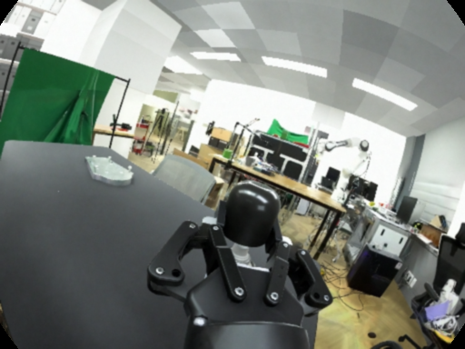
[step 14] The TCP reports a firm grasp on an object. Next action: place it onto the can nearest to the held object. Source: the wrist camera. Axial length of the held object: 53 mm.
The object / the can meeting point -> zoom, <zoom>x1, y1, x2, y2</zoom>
<zoom>200, 170, 310, 280</zoom>
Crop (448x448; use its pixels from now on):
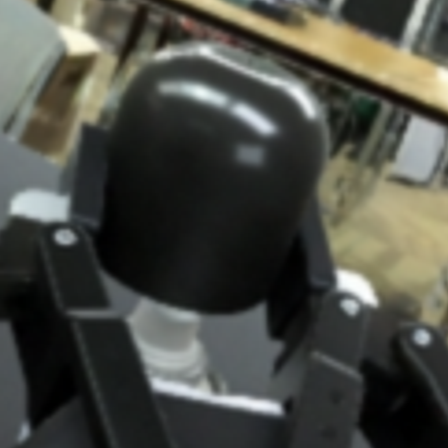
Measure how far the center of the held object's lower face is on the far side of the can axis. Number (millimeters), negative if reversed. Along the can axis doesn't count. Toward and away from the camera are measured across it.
-5.1
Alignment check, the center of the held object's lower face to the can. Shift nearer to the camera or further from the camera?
Further
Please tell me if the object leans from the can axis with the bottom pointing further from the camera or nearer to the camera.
Further
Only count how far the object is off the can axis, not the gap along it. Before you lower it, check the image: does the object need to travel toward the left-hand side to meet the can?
No
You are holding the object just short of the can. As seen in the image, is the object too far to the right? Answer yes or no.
No
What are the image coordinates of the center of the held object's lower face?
[173, 251]
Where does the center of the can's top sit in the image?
[172, 305]
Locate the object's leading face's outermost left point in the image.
[79, 211]
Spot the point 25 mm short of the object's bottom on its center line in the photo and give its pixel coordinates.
[208, 167]
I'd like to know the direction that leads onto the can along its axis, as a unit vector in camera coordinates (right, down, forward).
[-0.32, 0.93, 0.17]
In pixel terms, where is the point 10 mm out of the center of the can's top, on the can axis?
[185, 275]
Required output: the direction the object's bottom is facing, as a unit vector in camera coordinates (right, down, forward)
[-0.32, 0.92, 0.22]
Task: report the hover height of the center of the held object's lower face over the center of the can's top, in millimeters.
17.4
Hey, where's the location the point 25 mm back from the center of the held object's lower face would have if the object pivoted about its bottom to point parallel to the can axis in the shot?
[208, 165]
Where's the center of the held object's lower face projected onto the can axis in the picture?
[195, 251]
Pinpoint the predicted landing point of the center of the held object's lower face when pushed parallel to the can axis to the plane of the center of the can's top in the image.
[150, 306]
